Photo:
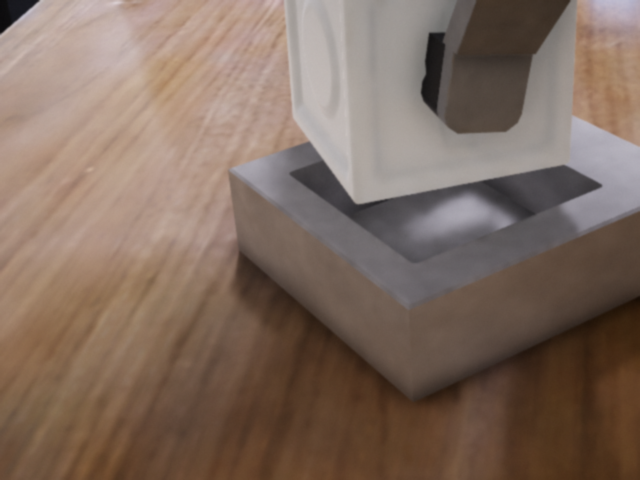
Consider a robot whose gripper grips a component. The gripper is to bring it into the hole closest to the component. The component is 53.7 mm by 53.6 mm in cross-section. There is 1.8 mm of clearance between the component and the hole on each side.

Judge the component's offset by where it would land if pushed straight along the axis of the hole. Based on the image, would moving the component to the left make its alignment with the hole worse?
Yes
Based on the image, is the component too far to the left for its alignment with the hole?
Yes
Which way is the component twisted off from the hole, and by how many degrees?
Clockwise, 15°
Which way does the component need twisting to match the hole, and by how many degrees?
Counterclockwise, 15°
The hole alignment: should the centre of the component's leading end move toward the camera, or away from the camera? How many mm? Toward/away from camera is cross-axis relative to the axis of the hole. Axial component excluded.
Toward, 0.9 mm
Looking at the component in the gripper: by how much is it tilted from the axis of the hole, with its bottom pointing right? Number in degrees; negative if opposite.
-1
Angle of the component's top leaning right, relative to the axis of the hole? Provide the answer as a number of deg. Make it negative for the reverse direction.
1
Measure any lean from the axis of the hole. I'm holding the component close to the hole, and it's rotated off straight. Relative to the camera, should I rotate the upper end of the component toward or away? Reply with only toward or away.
toward
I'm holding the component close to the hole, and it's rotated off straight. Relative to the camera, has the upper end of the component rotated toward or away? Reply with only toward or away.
away
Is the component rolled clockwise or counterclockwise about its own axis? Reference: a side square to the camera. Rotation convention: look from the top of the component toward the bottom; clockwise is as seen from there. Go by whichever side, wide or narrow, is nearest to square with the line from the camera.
Counterclockwise
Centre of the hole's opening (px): [440, 179]
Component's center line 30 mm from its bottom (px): [421, 26]
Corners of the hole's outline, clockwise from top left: [287, 173], [462, 111], [604, 185], [413, 264]
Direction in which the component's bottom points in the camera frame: [0.06, 0.87, 0.49]
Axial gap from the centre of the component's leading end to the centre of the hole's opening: 10.5 mm
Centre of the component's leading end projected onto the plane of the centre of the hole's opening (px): [425, 178]
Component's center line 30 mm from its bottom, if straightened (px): [419, 27]
